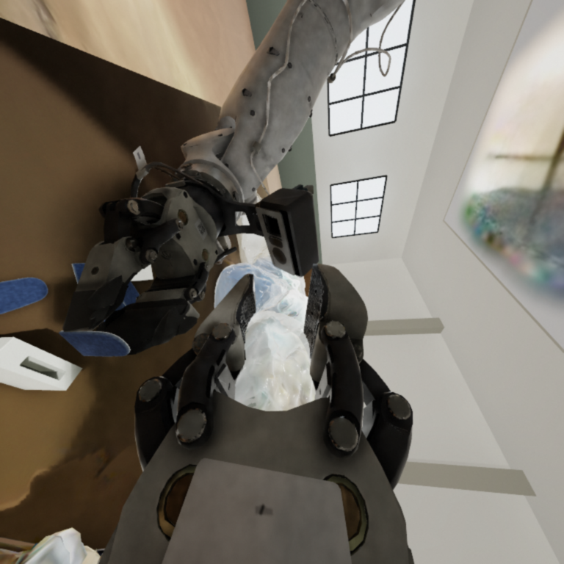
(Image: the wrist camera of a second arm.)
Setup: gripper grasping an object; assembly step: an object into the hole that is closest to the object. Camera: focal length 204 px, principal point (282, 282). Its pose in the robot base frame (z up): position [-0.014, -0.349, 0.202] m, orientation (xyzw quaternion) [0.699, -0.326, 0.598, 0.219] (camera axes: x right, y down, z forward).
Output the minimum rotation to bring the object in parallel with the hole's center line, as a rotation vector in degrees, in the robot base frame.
[0, 3, 0]

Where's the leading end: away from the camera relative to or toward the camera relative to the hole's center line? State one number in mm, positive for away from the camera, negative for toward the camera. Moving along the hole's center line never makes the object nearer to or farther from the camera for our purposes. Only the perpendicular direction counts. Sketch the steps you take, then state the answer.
Leading end at (72, 343), hole at (44, 368)
Gap along the axis ≈ 26.7 mm
Pushed straight in, it lands at (36, 344)
Its miss has a component of 16.3 px toward the camera
Scale that way ≈ 2.21 px/mm
Offset = 16.3 / 2.21 = 7.4 mm
So: -7.4

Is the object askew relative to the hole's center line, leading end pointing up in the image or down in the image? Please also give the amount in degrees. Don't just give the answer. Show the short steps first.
Leading end at (72, 343)
30 mm back along its center line: (115, 344)
If it were straight, that would be at (117, 342)
The difference has a component of 2.4 px down in the image
At about 2.04 px/mm, that's 2.4 / 2.04 = 1.2 mm
Its back end leans asin(1.2 / 30) = 2° that way, so its leading end points up in the image
So: 2° up

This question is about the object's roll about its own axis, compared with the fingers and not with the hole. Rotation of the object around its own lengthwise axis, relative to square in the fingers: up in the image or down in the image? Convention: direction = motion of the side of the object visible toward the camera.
Up

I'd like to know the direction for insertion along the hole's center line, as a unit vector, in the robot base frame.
[0.00, 0.00, -1.00]

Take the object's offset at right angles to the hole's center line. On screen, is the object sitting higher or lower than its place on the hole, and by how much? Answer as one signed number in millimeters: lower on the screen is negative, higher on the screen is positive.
+13.3 mm

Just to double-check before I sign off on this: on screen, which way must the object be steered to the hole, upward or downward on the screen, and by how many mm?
Downward, 13.3 mm

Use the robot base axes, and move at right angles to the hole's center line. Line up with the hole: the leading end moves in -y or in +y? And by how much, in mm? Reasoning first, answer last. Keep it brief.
Move down in the image ≈ 13.3 mm, along [-0.90, -0.43, 0.00]
Move away from the camera ≈ 7.4 mm, along [0.43, -0.90, 0.00]
y: 13.3 × -0.43 + 7.4 × -0.9 = -12.4 mm
So: 12.4 mm -y

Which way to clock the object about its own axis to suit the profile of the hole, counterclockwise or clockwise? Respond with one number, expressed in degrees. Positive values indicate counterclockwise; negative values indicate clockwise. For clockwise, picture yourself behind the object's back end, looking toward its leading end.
12

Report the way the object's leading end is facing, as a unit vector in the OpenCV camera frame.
[-0.97, 0.05, 0.22]

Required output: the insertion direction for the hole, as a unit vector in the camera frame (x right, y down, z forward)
[-0.98, 0.08, 0.19]

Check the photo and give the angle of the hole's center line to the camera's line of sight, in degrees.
31

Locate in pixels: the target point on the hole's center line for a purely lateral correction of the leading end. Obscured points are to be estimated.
(80, 368)

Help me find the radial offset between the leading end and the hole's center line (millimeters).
15.2
